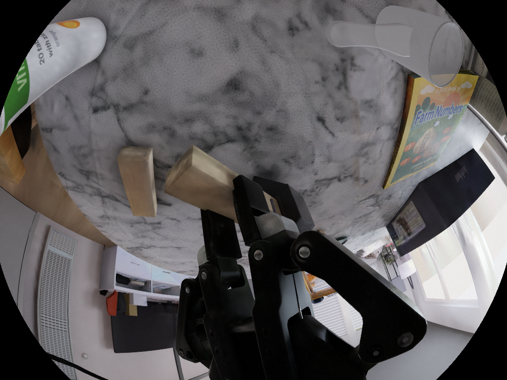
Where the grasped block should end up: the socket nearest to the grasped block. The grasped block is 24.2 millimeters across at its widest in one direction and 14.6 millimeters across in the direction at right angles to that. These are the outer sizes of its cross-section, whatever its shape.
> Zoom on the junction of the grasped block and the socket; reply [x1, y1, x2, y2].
[160, 130, 310, 280]
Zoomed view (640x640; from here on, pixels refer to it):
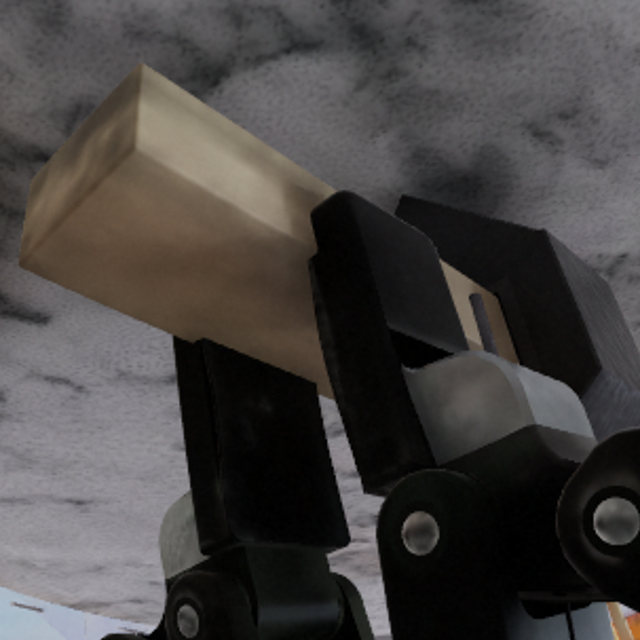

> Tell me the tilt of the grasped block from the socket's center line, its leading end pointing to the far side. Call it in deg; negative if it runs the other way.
-1

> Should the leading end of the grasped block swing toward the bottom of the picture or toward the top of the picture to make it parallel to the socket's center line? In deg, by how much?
Up, 1 degree

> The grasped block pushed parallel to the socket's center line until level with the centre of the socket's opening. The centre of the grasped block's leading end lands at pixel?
(463, 369)

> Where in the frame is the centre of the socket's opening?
(451, 363)

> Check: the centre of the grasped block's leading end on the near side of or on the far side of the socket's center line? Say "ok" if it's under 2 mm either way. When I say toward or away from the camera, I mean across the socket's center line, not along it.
Near side

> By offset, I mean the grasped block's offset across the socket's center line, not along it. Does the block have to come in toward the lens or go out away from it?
out

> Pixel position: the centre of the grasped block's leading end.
(452, 364)

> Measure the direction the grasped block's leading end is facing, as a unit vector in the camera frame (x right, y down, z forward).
[0.62, 0.39, 0.68]

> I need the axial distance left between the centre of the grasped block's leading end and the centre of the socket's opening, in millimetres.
3.5 mm

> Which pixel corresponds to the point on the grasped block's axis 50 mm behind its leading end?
(234, 251)

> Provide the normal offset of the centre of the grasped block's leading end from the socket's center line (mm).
3.0 mm
